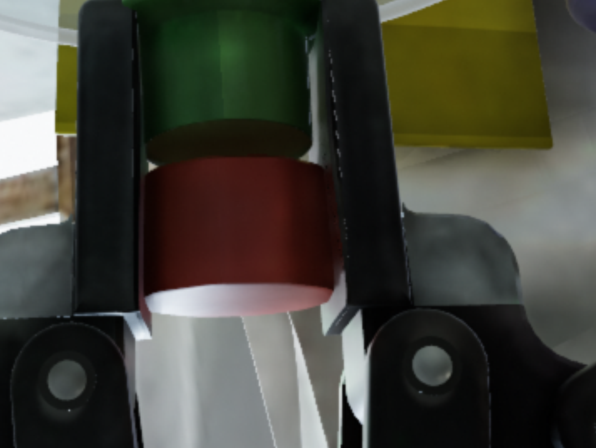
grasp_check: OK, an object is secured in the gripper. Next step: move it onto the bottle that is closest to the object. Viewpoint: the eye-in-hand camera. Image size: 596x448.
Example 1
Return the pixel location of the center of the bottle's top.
x=226, y=149

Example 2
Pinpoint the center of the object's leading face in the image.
x=231, y=181

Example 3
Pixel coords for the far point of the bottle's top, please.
x=228, y=176

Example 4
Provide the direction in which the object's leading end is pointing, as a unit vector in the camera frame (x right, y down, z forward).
[-0.03, -0.94, 0.35]

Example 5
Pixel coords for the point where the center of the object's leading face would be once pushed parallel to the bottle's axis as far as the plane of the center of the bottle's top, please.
x=230, y=159

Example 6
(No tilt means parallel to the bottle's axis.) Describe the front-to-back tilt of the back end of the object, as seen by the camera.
Leaning away from the camera

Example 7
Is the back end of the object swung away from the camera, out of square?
Yes

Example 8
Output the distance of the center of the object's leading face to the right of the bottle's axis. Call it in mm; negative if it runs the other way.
0.4

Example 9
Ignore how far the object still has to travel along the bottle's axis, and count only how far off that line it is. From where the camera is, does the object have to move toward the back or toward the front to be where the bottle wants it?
front
